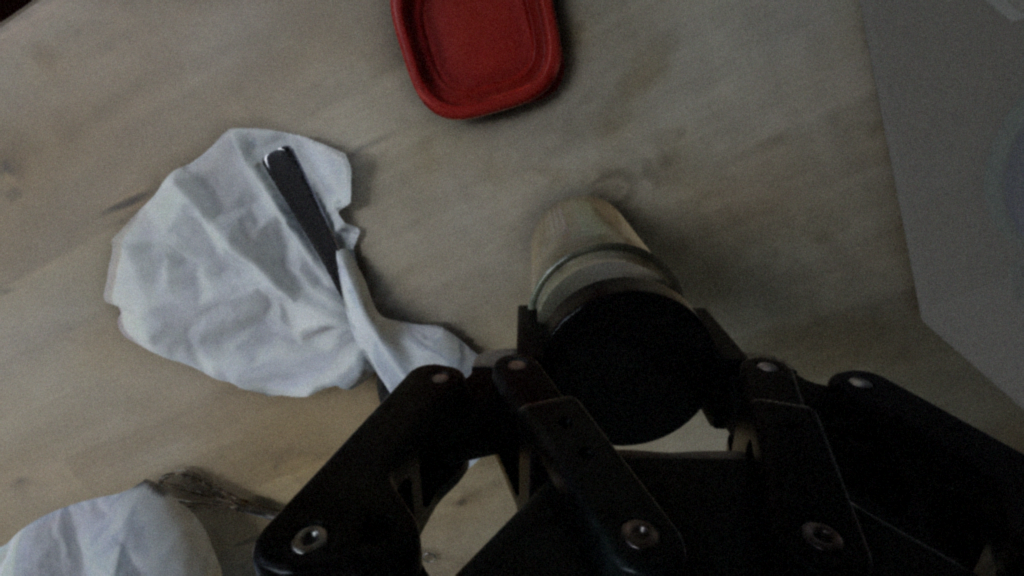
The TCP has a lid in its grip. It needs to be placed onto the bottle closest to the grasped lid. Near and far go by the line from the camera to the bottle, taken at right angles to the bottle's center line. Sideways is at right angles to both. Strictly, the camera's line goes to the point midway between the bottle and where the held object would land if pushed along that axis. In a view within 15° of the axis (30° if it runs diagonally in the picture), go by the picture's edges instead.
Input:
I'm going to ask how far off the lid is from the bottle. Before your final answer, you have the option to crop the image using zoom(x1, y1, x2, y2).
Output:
zoom(390, 250, 700, 560)
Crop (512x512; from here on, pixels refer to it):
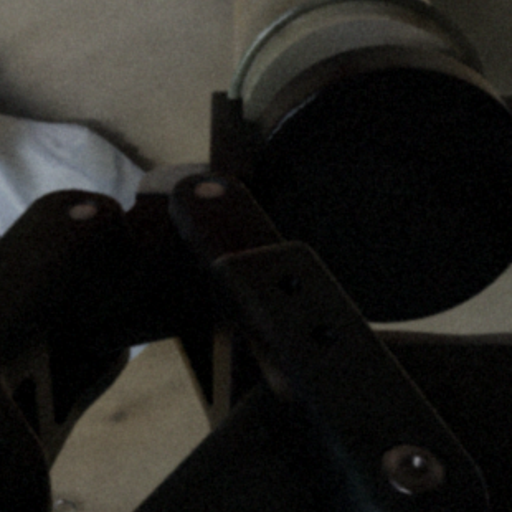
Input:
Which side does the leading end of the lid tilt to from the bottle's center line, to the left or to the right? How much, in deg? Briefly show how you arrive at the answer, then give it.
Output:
Leading end at (379, 172)
10 mm back along its center line: (390, 201)
If it were straight, that would be at (389, 200)
The difference has a component of 0.3 px to the right
At about 5.95 px/mm, that's 0.3 / 5.95 = 0.1 mm
Its back end leans asin(0.1 / 10) = 1° that way, so its leading end points to the left
Answer: 1 degree left
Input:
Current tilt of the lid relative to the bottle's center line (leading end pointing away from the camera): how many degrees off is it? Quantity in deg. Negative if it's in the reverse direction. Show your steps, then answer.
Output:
Leading end at (379, 172)
10 mm back along its center line: (390, 201)
If it were straight, that would be at (389, 200)
The difference has a component of 0.5 px further from the camera
At about 5.12 px/mm, that's 0.5 / 5.12 = 0.1 mm
Its back end leans asin(0.1 / 10) = 1° that way, so its leading end points nearer to the camera
Answer: -1
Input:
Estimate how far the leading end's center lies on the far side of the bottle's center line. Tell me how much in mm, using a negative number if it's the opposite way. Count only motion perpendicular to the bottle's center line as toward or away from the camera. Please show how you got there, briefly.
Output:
Leading end at (379, 172), bottle at (363, 135)
Gap along the axis ≈ 4.0 mm
Pushed straight on, it lands at (376, 162)
Its miss has a component of 29.7 px further from the camera
Scale that way ≈ 4.83 px/mm
Offset = 29.7 / 4.83 = 6.1 mm
Answer: 6.1
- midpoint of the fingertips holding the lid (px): (360, 132)
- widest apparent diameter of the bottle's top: 248 px
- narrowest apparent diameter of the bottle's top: 217 px
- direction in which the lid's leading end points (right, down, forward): [0.03, -0.36, 0.93]
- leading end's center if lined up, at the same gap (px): (367, 145)
